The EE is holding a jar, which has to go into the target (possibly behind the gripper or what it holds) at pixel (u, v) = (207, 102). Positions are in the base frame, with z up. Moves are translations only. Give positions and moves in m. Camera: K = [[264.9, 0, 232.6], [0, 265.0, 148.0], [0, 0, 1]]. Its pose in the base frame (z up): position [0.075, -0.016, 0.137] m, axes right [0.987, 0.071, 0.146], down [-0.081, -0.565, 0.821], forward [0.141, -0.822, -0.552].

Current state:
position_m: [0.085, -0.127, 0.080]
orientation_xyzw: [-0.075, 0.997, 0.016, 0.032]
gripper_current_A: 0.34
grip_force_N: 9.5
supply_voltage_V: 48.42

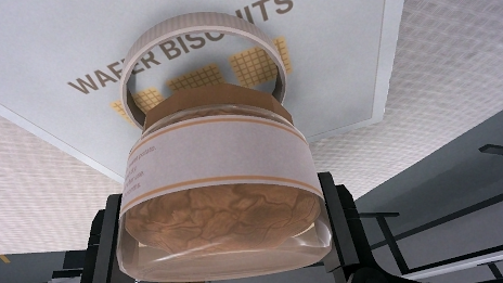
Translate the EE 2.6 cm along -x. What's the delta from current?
[-0.026, 0.000, 0.000]
